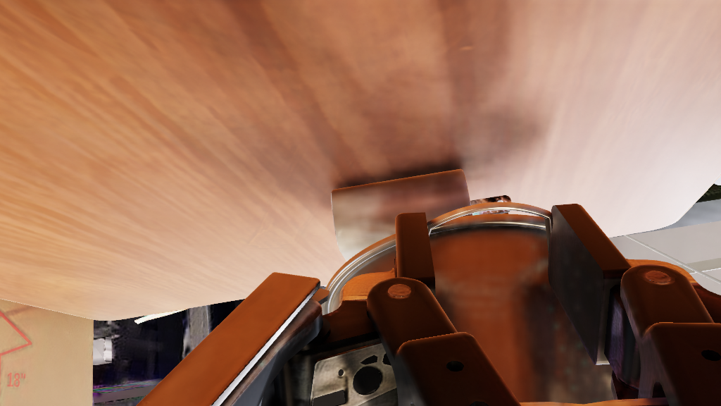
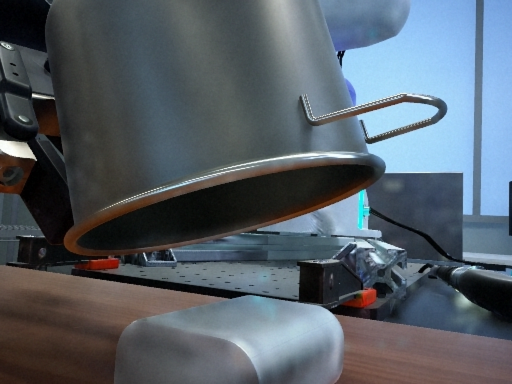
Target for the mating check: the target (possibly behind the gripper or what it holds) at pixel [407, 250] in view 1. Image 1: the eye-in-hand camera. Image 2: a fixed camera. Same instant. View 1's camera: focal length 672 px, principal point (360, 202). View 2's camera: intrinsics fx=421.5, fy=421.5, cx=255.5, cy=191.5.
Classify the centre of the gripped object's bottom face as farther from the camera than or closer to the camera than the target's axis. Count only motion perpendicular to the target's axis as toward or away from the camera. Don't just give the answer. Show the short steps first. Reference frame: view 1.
View 1: leading end at (468, 300), target at (407, 250)
View 2: leading end at (231, 218), target at (242, 311)
Let g be the gap along the axis, d the offset away from view 1's camera, and s the offset to the right in view 1
s ≈ 17.6 mm
In view 1 it looks 19.1 mm out along the axis: 0.97 g + 0.24 d - 0.01 s = 19.1
In view 2 it looks -5.2 mm across the axis (right is positive): 0.86 d + 0.51 s = -5.2
Solving: g = 24.0 mm, d = -16.5 mm
Final answer: closer
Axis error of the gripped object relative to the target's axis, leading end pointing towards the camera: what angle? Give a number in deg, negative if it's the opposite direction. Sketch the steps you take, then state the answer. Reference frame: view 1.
If it were straight, the gripped object would be seen about 81° from end-on
It's seen about 62° from end-on
Its back end leans 81 - 62 = 19° closer to the camera, so its leading end points farther from the camera
Final answer: -19
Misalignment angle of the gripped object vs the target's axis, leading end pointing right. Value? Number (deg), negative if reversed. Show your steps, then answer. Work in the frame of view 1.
Leading end at (468, 300)
10 mm back along its center line: (472, 328)
If it were straight, that would be at (473, 330)
The difference has a component of 1.0 px left
At about 3.14 px/mm, that's 1.0 / 3.14 = 0.3 mm
Its back end leans asin(0.3 / 10) = 2° that way, so its leading end points right
Final answer: 2
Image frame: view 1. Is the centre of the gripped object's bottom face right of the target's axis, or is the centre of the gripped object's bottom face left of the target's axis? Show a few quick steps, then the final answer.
Leading end at (468, 300), target at (407, 250)
Gap along the axis ≈ 23.9 mm
Pushed straight on, it lands at (455, 230)
Its miss has a component of 50.3 px right
Scale that way ≈ 2.86 px/mm
Offset = 50.3 / 2.86 = 17.6 mm
Final answer: right
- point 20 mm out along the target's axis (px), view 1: (416, 304)
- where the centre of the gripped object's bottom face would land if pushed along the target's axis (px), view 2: (226, 295)
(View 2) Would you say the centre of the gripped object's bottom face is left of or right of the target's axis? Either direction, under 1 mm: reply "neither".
left
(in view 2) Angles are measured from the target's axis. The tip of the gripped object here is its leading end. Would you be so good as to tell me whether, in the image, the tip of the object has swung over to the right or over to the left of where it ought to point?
It has swung 17° over to the right.
